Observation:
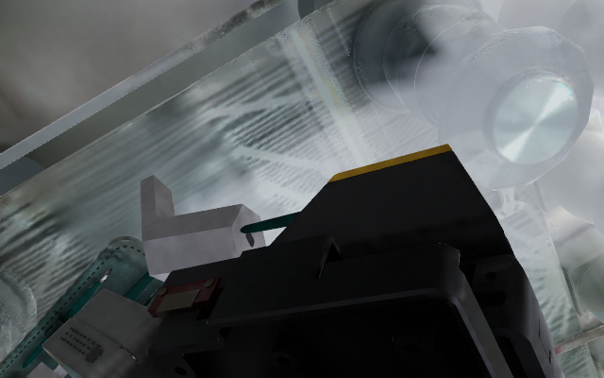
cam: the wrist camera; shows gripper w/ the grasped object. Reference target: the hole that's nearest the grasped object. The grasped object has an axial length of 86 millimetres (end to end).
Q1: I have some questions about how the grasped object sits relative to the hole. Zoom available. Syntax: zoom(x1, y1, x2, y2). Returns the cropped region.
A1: zoom(220, 190, 320, 290)
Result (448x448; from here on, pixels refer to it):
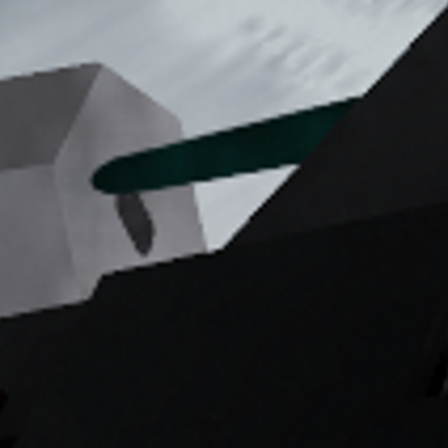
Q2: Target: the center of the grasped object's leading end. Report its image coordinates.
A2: [97, 181]
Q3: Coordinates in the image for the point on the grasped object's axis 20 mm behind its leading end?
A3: [286, 139]
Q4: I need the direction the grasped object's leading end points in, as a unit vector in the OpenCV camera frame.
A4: [-0.82, 0.21, 0.53]
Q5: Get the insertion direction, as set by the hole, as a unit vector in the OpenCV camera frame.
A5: [-0.90, 0.17, 0.40]
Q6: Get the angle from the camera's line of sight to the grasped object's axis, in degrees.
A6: 52 degrees
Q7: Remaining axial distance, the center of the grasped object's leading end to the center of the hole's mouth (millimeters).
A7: 1.0 mm
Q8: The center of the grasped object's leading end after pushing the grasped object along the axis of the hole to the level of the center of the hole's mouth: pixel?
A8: [87, 183]
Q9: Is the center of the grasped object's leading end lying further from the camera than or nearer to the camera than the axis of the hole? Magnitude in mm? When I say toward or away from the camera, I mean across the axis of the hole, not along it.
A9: nearer, 7.4 mm
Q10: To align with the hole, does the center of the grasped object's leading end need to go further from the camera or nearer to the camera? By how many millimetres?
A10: further, 7.4 mm
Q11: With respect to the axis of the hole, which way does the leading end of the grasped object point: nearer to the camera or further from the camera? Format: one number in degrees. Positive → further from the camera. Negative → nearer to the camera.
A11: 9
